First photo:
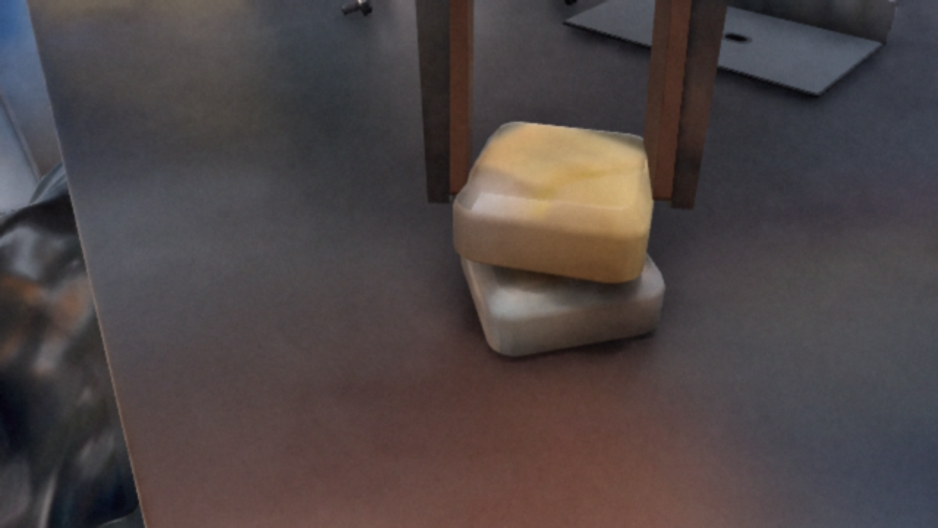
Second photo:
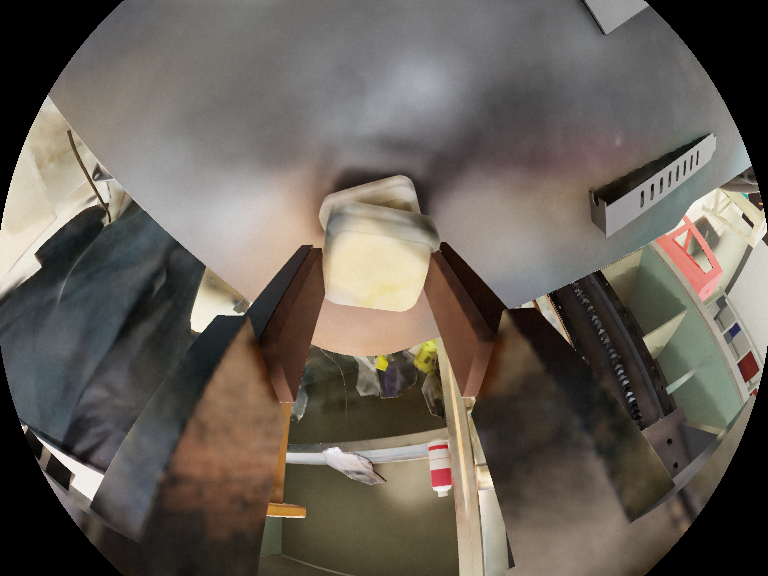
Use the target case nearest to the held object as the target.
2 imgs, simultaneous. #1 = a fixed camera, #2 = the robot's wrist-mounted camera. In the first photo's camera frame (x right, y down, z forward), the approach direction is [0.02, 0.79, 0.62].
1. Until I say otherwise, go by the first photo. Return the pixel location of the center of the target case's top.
[557, 237]
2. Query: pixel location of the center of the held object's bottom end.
[557, 224]
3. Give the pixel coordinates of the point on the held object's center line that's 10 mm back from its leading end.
[561, 177]
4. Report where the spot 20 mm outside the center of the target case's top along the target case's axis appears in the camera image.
[563, 144]
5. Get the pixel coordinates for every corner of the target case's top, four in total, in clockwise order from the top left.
[465, 205], [604, 186], [663, 273], [501, 299]
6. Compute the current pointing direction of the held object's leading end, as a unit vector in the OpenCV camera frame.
[0.01, 0.81, 0.58]
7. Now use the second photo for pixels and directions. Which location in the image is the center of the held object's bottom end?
[375, 250]
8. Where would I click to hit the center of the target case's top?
[376, 242]
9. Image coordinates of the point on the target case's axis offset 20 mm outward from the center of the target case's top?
[377, 284]
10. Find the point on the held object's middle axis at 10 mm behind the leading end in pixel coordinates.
[376, 269]
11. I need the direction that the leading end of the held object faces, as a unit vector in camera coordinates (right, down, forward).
[-0.04, -0.69, 0.72]
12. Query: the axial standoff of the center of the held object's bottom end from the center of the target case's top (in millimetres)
3.4
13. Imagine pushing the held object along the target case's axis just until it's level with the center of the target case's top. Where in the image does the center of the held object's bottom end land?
[375, 244]
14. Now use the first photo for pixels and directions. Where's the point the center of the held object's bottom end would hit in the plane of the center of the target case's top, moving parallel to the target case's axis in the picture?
[556, 238]
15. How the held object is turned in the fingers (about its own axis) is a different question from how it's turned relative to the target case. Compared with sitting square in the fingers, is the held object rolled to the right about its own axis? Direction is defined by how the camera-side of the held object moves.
no
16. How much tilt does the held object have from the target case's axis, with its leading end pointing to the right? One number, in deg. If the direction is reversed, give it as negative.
0
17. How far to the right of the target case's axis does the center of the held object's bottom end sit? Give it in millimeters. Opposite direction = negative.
-0.2
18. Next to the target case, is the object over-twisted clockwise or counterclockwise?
clockwise
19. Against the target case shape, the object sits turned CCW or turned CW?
CW
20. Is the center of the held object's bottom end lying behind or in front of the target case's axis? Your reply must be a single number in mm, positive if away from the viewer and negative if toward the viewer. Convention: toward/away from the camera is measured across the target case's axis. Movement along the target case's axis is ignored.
-0.6
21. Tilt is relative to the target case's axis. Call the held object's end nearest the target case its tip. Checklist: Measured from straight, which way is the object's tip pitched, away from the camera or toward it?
The tip is pitched 3° toward the camera.
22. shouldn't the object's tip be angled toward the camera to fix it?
no
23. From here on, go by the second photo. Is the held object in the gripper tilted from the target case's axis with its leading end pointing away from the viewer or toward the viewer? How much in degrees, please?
3° away
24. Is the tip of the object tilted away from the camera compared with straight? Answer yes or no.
yes
